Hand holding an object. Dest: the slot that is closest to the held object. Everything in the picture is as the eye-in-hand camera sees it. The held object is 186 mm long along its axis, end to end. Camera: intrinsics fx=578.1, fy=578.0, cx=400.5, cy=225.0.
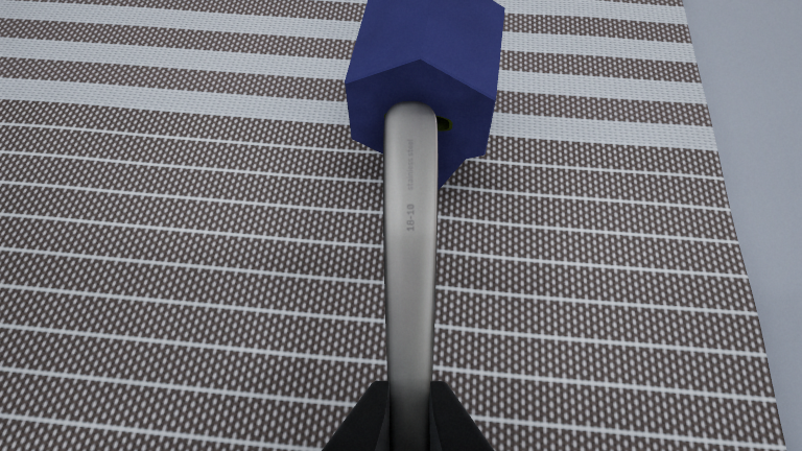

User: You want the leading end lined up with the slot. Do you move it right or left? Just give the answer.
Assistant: right
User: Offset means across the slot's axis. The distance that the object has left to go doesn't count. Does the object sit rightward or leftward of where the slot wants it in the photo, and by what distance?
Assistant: Leftward, 2.8 mm
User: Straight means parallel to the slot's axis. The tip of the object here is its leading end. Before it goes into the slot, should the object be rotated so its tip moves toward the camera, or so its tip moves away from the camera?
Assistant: It should be rotated so its tip moves away from the camera.
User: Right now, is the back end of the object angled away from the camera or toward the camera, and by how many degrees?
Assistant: Away from the camera, 5 degrees
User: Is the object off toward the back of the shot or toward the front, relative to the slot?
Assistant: Toward the front
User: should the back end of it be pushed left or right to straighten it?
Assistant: left
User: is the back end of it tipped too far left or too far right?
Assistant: right
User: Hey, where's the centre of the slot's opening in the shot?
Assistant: [418, 121]
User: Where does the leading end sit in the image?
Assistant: [410, 102]
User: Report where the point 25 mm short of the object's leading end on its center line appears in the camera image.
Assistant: [410, 188]
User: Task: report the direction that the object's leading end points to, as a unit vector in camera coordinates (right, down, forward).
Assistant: [0.01, -0.90, 0.43]
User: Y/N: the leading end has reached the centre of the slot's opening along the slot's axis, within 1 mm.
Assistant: yes
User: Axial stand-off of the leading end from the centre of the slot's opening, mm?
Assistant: 0.2 mm
